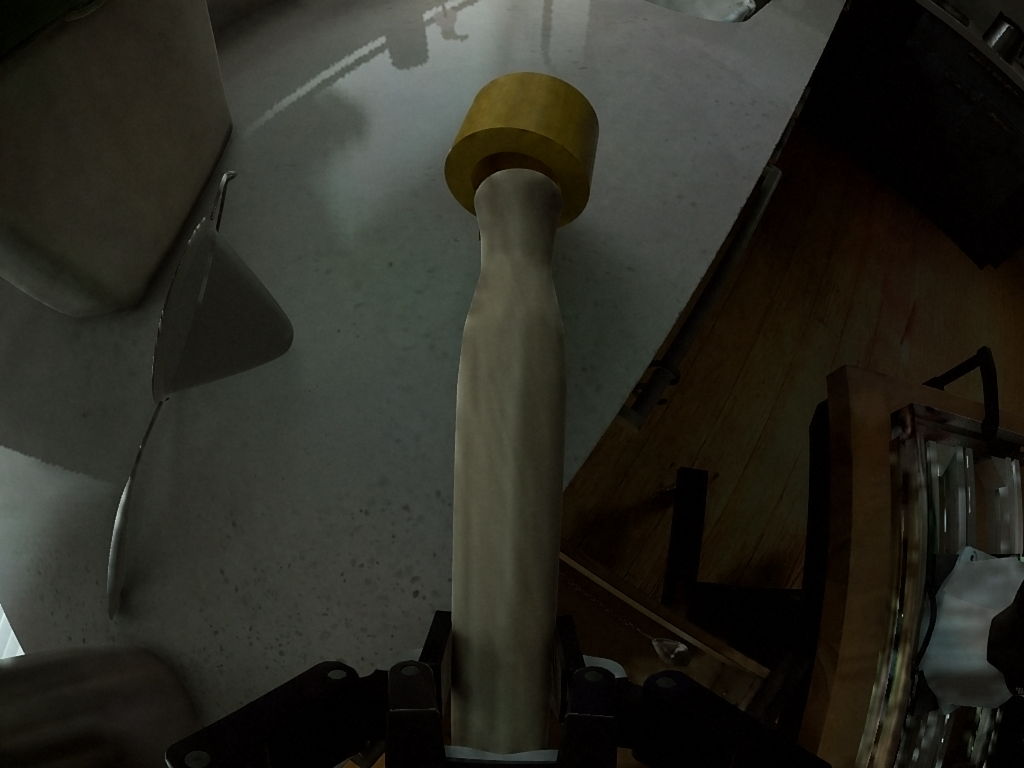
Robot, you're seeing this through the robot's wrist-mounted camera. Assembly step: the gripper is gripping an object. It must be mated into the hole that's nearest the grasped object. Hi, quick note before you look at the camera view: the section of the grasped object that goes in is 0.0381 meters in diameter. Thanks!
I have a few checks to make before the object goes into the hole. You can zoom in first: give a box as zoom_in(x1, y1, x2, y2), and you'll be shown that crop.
zoom_in(220, 0, 700, 480)
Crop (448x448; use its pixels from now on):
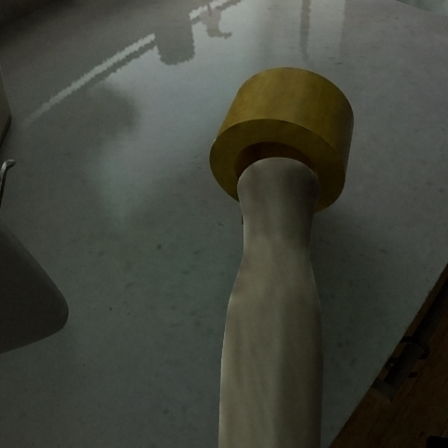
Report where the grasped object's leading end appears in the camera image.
(279, 179)
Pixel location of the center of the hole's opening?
(275, 173)
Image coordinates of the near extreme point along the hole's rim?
(284, 143)
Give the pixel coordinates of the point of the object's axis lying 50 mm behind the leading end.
(275, 272)
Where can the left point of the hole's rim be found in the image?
(234, 162)
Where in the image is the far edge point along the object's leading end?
(272, 200)
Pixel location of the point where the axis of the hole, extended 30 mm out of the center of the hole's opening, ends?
(262, 217)
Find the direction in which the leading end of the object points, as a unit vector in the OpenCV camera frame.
[0.03, -0.96, 0.28]
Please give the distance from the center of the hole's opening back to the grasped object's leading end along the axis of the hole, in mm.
13.6 mm
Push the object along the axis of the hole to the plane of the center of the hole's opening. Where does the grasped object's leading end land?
(284, 160)
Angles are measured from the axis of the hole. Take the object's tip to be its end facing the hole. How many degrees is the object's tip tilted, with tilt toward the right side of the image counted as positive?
-11°
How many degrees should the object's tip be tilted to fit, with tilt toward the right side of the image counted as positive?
11°
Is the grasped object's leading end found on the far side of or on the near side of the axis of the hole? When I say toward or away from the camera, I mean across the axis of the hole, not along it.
Near side
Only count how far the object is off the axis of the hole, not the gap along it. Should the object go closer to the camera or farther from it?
Farther
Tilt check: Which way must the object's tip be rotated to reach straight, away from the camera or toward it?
The tip must be rotated 3° away from the camera.
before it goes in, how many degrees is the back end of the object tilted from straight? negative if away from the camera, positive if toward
-3°
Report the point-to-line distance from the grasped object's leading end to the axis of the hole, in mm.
10.9 mm
